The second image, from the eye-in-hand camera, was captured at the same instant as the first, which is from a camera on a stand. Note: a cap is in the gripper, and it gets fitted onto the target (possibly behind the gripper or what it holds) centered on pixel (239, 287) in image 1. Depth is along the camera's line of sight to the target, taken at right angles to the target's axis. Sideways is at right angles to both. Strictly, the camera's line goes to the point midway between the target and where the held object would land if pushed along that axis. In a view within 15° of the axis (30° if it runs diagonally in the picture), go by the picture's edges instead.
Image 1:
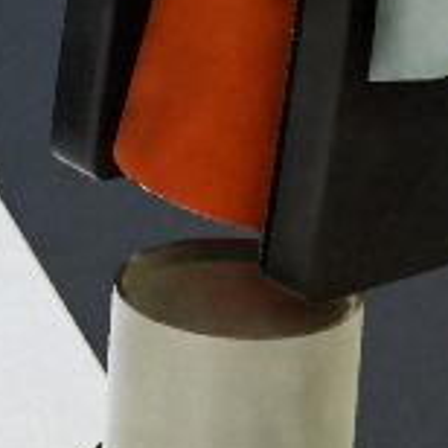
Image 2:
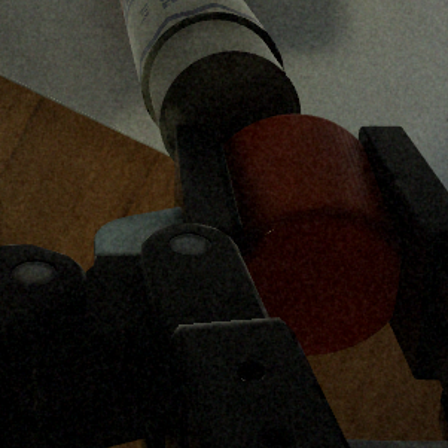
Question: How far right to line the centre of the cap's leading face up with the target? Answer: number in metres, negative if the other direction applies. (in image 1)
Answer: 0.000
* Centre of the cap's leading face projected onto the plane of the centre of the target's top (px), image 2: (282, 172)
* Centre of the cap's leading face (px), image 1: (250, 188)
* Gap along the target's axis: 0.005 m
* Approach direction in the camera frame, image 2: [-0.07, -0.21, 0.97]
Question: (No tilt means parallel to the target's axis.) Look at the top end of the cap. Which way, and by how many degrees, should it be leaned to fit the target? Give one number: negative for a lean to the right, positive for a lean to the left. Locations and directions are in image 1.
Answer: +10.3°
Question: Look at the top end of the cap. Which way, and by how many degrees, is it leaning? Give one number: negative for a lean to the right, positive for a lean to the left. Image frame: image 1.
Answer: -10.3°
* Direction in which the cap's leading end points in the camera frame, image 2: [-0.02, -0.41, 0.91]
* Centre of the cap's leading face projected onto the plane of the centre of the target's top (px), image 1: (247, 232)
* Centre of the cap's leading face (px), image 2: (288, 184)
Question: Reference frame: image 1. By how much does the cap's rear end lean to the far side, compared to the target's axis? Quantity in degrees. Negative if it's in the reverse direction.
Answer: 6.5
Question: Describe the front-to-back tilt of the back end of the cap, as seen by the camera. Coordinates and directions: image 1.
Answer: Leaning away from the camera
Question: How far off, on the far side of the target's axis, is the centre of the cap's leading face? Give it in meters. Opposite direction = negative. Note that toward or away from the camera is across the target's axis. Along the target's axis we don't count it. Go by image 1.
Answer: 0.013
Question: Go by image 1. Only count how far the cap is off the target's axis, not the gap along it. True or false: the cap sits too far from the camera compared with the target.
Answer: True
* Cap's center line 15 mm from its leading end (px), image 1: (289, 40)
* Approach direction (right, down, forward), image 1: [-0.08, 0.90, 0.42]
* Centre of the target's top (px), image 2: (230, 119)
